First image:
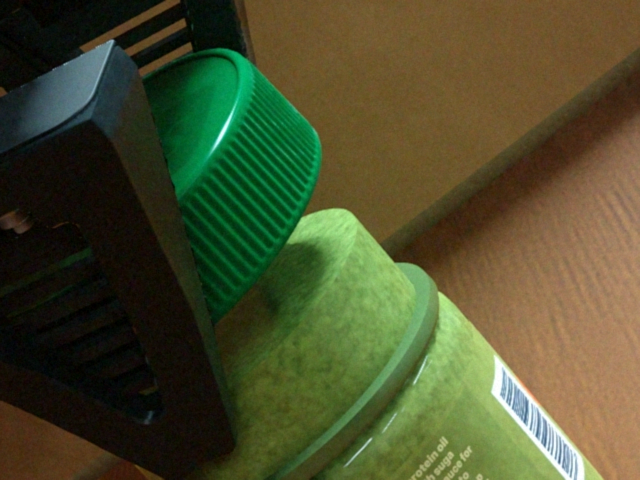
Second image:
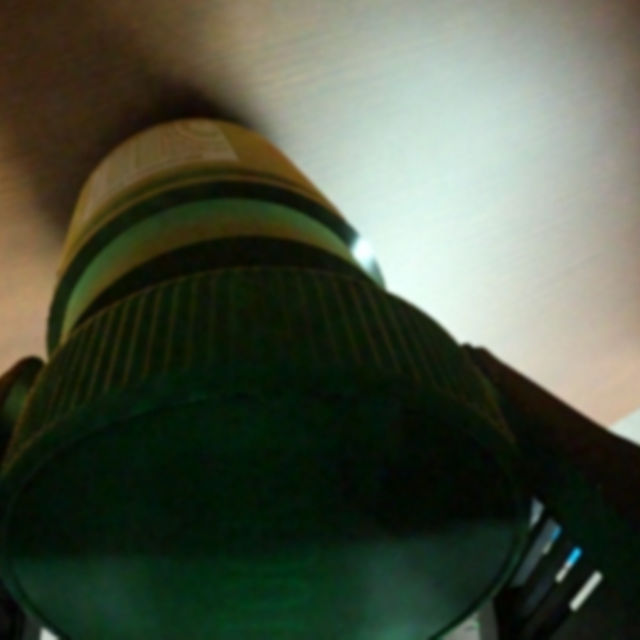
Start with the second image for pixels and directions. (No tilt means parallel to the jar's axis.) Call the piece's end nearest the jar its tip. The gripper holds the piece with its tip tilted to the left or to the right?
The tip is tilted to the right.
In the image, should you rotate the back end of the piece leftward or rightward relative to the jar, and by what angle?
Rightward, 8°
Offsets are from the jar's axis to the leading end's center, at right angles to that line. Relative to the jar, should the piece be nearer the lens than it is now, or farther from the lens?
Nearer
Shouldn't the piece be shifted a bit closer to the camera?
Yes
